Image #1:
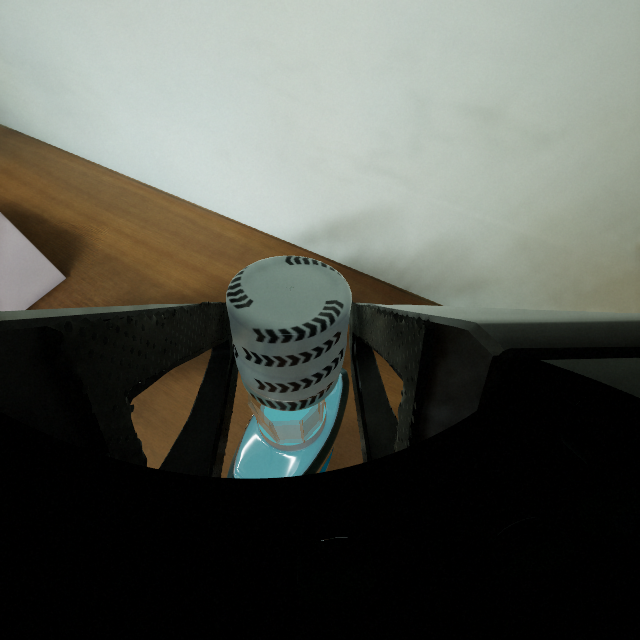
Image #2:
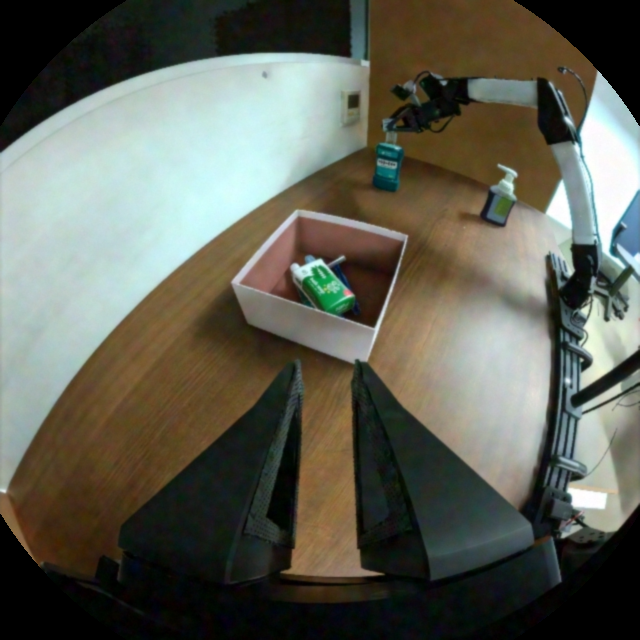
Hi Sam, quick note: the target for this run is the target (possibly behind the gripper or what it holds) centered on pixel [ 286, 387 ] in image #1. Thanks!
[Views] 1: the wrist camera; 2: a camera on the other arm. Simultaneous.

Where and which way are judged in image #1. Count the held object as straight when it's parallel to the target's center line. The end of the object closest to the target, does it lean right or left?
It leans left.

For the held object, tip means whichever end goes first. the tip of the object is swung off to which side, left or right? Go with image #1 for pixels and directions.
left

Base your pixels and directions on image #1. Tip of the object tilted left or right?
Left

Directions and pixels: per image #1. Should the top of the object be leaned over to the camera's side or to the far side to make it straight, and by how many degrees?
To the camera's side, 8 degrees.

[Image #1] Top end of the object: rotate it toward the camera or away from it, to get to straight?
Toward

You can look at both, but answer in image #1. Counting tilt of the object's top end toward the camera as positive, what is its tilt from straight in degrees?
-8°

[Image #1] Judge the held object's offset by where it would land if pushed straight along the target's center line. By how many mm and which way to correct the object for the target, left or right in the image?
3 mm left

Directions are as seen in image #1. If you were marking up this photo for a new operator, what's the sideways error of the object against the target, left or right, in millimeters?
Right, 3 mm

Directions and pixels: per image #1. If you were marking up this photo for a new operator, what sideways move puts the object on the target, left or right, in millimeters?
Left, 3 mm

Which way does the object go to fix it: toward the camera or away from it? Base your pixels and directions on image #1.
Toward the camera, 5 mm.

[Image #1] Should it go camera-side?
Yes.
